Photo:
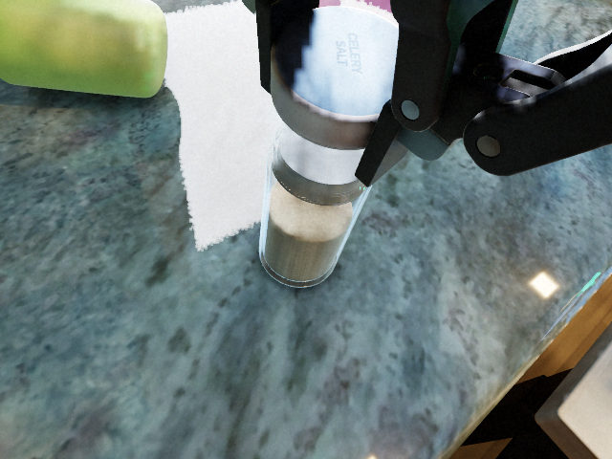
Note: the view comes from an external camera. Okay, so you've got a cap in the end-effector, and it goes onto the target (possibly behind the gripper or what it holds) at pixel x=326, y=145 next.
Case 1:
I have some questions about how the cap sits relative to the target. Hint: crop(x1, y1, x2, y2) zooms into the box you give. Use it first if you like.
crop(210, 10, 430, 230)
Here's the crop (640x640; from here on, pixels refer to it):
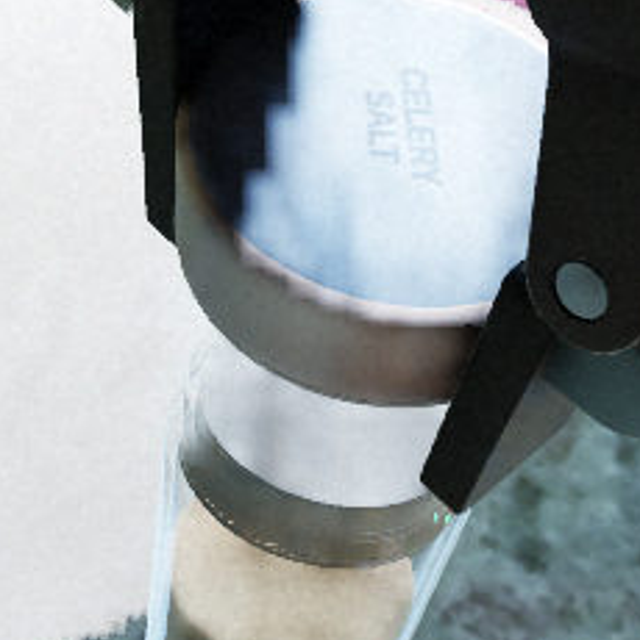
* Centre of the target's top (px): (338, 394)
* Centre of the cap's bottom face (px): (378, 242)
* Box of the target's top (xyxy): [187, 294, 484, 510]
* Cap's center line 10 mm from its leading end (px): (395, 174)
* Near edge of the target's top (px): (308, 504)
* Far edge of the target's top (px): (363, 301)
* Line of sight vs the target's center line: 48.4 degrees
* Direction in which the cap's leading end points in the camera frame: [-0.09, 0.38, 0.92]
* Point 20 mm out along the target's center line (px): (373, 267)
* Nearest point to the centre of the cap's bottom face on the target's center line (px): (380, 241)
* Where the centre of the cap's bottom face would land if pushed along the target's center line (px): (337, 396)
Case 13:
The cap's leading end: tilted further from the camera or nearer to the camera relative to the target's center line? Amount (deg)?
Further, 12.2 degrees
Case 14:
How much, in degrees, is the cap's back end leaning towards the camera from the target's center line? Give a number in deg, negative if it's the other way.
12.2
